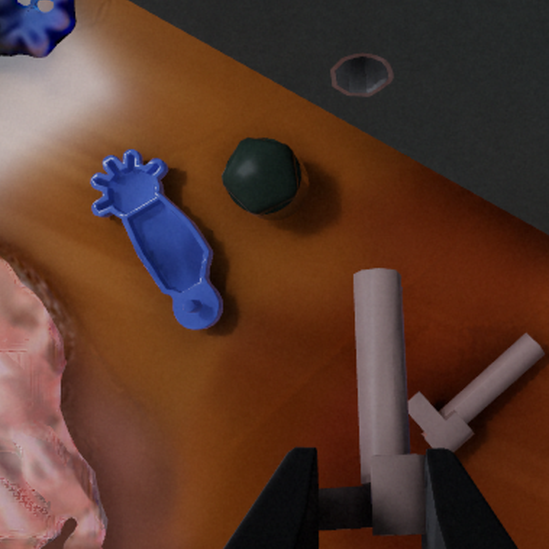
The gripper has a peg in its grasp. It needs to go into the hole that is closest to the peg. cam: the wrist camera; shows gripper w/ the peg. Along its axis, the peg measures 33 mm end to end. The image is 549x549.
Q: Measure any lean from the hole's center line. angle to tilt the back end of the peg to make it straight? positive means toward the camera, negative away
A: +12°
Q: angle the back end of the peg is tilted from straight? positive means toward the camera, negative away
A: -12°
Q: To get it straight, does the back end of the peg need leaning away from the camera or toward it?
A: Toward the camera
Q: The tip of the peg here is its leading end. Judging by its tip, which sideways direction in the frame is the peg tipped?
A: Right
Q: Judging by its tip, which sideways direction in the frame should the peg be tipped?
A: Left
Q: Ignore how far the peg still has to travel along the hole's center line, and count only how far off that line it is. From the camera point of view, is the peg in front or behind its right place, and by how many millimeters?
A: Behind, 2.7 mm
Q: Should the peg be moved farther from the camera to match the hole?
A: No
